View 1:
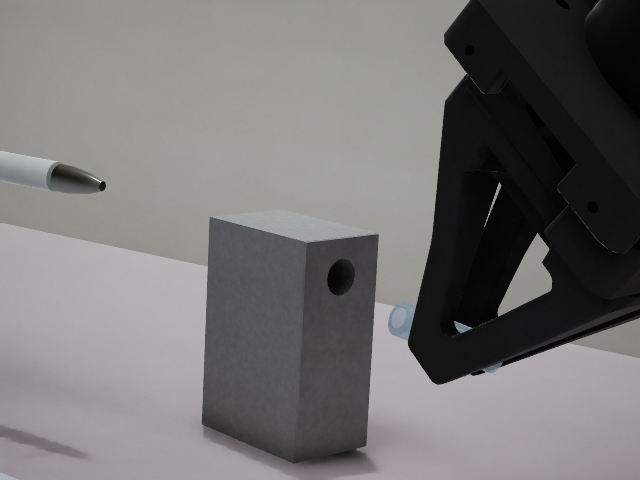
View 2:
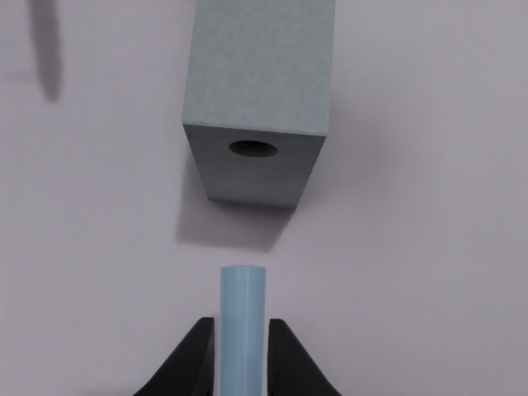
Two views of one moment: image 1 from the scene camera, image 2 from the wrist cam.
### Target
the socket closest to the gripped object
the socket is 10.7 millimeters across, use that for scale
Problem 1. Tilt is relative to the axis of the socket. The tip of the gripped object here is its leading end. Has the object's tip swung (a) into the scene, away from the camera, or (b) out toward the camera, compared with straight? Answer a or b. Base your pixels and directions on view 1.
b
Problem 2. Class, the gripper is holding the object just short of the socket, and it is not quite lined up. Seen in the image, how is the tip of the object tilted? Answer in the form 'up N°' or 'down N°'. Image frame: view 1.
up 4.2°
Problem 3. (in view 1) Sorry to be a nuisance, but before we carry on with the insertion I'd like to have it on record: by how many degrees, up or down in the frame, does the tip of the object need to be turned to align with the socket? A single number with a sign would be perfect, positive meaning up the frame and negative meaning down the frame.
-4.2°
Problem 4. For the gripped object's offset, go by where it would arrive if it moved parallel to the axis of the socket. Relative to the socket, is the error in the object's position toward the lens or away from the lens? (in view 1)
Away from the lens
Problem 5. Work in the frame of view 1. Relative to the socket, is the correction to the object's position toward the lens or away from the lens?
Toward the lens
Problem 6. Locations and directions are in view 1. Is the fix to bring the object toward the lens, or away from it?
Toward the lens, 2.0 mm.
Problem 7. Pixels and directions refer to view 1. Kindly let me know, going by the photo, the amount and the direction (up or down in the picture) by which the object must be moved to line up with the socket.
Up, 6.4 mm
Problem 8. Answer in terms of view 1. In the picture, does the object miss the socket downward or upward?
It misses downward in the picture.
